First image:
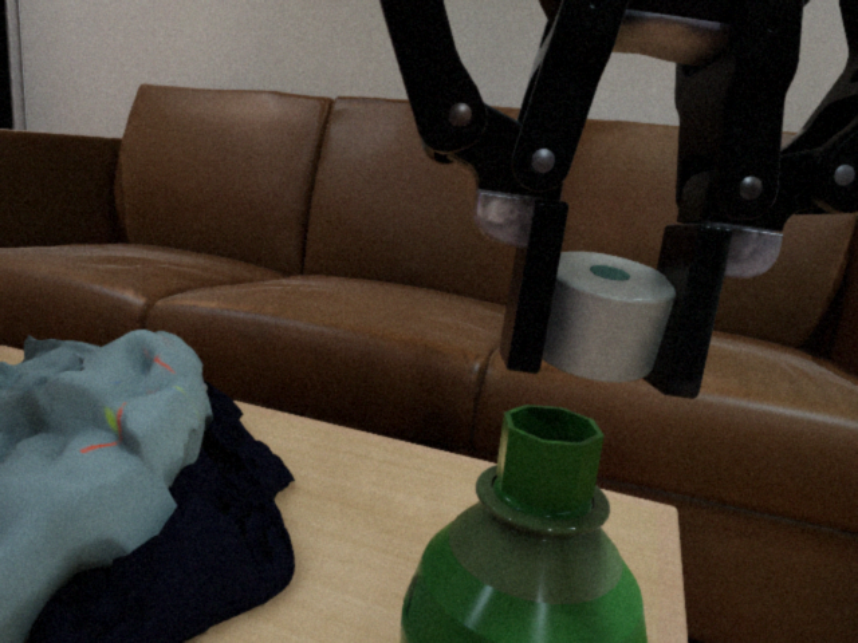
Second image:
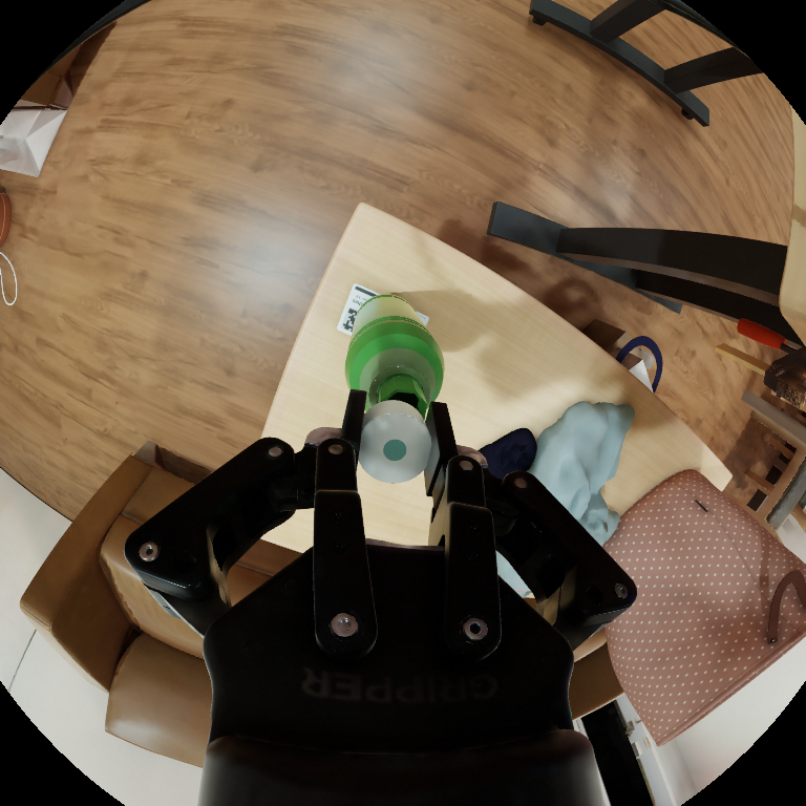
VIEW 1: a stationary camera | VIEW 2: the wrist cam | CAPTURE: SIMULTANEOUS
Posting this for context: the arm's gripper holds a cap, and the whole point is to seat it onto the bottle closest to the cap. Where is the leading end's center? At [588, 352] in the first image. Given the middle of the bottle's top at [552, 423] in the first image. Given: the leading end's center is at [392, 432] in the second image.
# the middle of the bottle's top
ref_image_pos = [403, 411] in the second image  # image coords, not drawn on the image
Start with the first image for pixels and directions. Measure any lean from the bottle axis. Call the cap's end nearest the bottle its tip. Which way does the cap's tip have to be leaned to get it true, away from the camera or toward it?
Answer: Toward

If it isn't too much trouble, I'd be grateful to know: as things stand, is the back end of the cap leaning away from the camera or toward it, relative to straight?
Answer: Toward

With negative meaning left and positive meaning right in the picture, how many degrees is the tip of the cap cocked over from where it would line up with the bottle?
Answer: -5°

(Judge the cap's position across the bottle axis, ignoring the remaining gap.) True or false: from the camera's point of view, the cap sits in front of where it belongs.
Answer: False

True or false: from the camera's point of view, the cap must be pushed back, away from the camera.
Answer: False
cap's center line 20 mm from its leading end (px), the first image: [609, 275]
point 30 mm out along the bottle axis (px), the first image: [570, 305]
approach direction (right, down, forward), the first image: [-0.09, 0.96, 0.25]
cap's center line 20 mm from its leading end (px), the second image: [394, 449]
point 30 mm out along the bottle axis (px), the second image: [409, 444]
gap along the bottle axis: 18.7 mm
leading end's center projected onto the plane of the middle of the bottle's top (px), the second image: [389, 413]
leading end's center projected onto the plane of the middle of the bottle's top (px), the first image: [577, 423]

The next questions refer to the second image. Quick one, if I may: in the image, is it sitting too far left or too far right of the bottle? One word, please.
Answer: left

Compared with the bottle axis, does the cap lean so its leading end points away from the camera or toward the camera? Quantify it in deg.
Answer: away, 11°

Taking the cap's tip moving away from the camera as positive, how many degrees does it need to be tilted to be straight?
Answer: -11°
